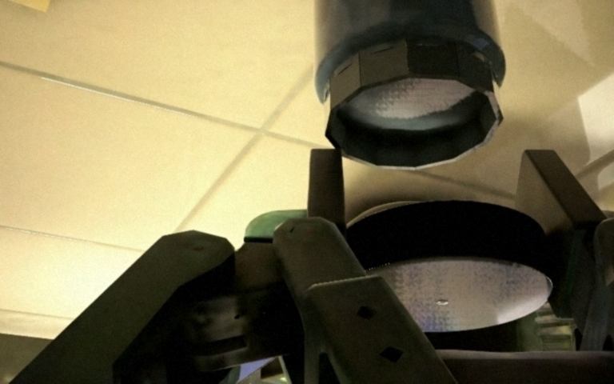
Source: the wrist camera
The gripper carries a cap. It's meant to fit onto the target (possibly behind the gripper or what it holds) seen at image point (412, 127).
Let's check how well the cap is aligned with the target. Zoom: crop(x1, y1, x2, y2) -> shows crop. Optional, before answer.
crop(210, 0, 580, 370)
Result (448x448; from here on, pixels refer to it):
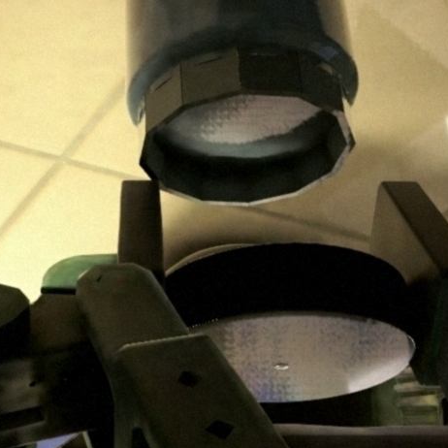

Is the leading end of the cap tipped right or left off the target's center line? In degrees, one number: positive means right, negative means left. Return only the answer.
1

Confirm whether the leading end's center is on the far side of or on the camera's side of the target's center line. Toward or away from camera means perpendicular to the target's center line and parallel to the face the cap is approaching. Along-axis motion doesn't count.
Far side

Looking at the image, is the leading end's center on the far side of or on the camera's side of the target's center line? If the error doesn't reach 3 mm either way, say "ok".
Far side

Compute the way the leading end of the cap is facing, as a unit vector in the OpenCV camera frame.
[0.02, -0.88, 0.47]

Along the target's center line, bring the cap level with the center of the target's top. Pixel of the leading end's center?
(264, 184)

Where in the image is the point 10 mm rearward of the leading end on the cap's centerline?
(280, 352)

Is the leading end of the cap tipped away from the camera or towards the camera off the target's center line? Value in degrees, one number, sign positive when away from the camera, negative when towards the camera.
1

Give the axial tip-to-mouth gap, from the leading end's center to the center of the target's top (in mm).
23.7 mm

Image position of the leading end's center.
(276, 299)

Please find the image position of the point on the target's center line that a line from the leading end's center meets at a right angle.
(256, 274)

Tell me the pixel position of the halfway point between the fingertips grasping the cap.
(262, 226)

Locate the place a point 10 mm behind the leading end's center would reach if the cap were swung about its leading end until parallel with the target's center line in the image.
(281, 352)

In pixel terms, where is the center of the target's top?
(245, 154)
